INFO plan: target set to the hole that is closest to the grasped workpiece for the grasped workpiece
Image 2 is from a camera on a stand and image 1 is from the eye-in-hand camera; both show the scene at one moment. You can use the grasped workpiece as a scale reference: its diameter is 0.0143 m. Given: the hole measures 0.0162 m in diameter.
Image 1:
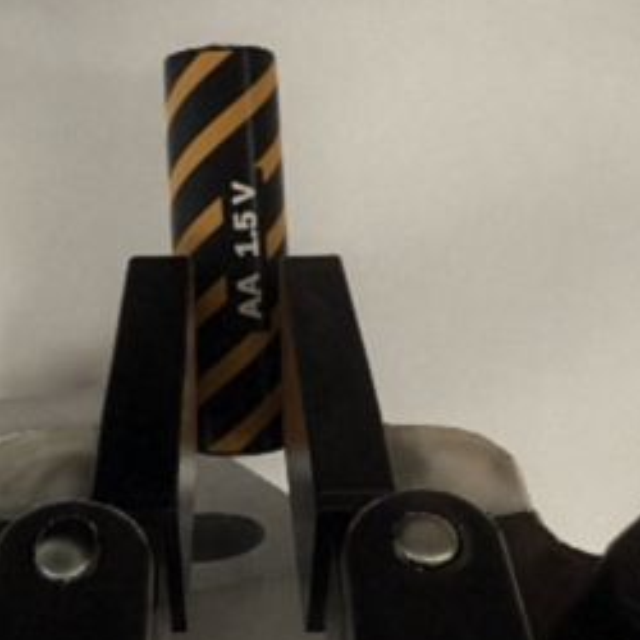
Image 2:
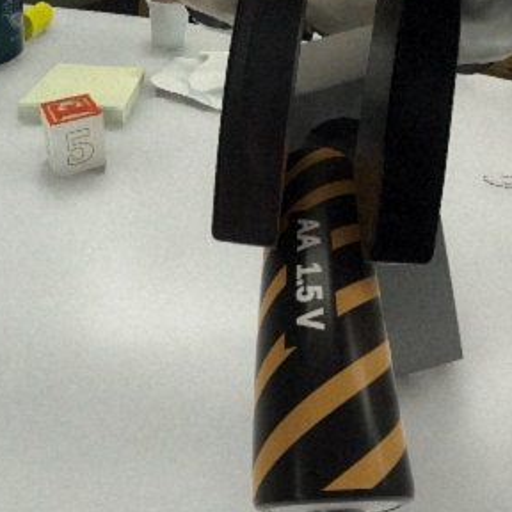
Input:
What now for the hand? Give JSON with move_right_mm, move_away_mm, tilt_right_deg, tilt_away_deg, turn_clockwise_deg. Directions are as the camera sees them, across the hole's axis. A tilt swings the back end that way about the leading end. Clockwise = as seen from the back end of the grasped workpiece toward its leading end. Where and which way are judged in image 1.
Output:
{"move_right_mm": -5.7, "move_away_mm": 2.5, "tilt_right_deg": -1, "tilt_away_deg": -4, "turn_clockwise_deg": 0}
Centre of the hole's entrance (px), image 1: [202, 536]
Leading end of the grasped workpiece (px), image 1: [241, 444]
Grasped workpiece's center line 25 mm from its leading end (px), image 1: [229, 245]
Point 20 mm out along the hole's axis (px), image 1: [190, 392]
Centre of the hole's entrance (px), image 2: [342, 155]
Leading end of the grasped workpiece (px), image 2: [315, 181]
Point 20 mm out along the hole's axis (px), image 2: [353, 219]
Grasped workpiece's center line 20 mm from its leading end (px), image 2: [318, 277]
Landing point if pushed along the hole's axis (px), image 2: [313, 141]
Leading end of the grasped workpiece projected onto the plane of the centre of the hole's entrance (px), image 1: [248, 540]
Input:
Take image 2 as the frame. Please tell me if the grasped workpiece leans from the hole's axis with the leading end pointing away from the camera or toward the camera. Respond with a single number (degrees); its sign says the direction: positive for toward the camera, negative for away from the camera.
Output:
4.2
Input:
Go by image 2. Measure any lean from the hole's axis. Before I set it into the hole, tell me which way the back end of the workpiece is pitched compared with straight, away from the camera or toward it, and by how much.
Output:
Away from the camera by 4.2°
